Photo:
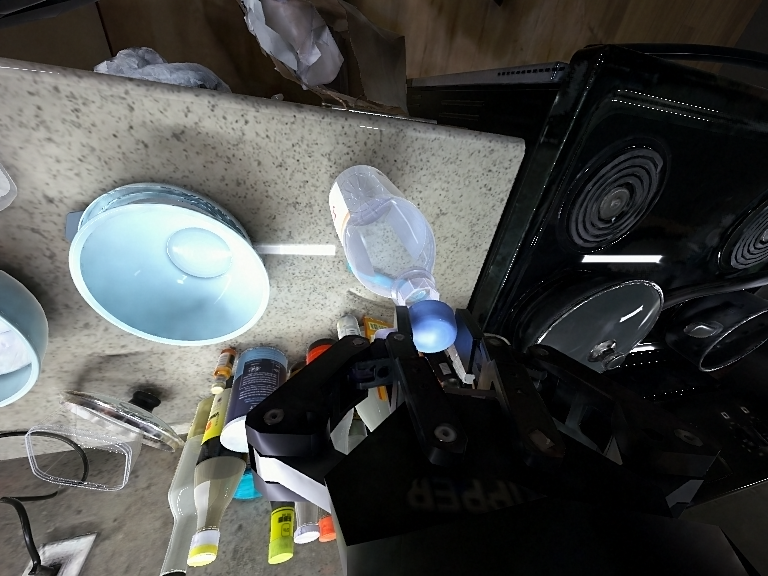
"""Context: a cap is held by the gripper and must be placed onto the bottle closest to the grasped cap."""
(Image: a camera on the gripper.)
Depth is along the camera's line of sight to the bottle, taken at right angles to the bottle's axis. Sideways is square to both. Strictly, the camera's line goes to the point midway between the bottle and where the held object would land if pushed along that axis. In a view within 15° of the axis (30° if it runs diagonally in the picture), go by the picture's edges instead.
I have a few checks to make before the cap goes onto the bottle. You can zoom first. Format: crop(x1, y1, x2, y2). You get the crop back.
crop(380, 250, 480, 350)
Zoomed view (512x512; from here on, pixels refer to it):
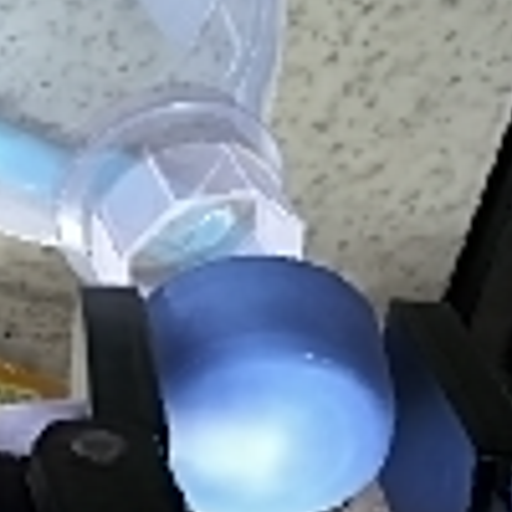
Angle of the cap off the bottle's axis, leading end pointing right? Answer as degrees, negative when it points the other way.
+14
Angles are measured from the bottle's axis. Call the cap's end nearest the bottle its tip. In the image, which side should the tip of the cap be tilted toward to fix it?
Left
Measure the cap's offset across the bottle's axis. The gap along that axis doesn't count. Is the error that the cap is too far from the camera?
Yes
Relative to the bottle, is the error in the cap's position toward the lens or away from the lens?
Away from the lens
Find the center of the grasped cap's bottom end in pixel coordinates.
(248, 353)
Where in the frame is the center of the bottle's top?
(210, 272)
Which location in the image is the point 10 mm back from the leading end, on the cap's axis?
(257, 412)
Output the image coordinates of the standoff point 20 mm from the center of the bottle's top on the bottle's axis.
(269, 374)
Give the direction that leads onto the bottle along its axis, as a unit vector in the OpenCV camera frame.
[-0.24, -0.56, 0.80]
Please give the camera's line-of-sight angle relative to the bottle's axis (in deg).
43°
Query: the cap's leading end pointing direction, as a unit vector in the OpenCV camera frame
[0.02, -0.60, 0.80]
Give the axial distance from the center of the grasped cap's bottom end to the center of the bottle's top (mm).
12.6 mm
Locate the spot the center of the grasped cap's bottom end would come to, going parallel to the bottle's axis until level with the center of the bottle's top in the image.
(213, 291)
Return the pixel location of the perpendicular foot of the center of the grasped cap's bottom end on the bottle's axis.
(246, 334)
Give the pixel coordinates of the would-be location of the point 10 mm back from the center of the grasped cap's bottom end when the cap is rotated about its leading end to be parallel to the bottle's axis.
(279, 408)
